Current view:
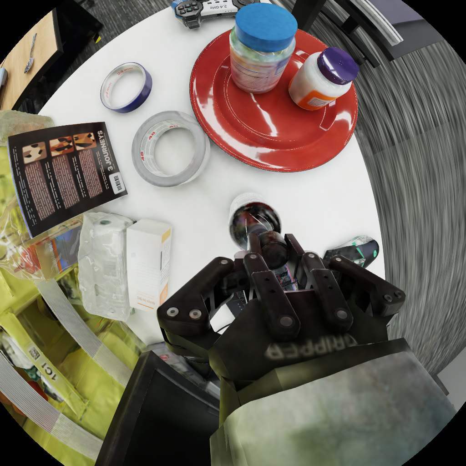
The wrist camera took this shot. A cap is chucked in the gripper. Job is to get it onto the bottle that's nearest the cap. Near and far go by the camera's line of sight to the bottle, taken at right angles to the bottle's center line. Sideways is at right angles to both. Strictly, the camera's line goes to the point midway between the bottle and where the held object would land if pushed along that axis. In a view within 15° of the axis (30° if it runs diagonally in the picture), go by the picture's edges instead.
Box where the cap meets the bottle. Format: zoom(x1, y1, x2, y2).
zoom(220, 180, 320, 280)
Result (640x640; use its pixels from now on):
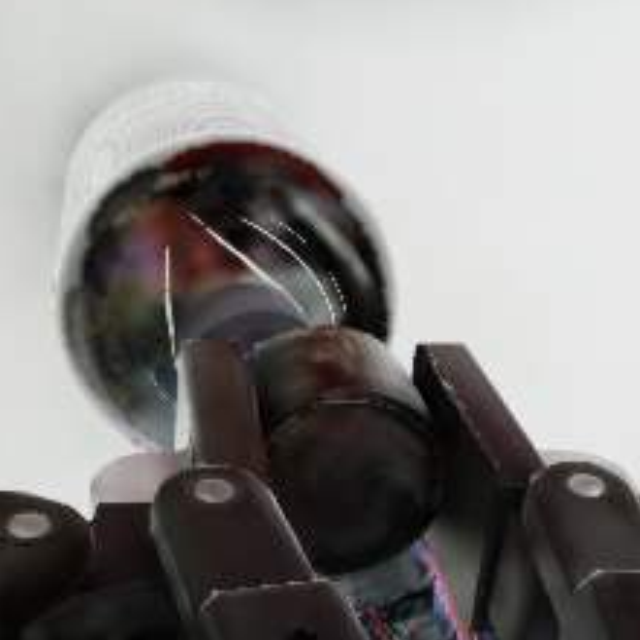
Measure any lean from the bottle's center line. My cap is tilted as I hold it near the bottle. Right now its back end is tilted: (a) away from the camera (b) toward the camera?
a
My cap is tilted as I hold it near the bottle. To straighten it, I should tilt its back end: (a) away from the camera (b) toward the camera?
b
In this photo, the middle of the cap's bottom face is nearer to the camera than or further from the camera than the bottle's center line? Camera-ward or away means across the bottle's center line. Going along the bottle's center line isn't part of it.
further
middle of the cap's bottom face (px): (316, 414)
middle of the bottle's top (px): (259, 386)
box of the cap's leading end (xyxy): [218, 324, 413, 498]
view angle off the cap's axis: 29.8 deg
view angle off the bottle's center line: 21.9 deg
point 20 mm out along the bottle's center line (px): (279, 442)
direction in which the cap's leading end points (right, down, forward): [-0.01, -0.41, 0.91]
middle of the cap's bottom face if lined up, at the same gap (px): (266, 408)
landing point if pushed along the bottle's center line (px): (306, 392)
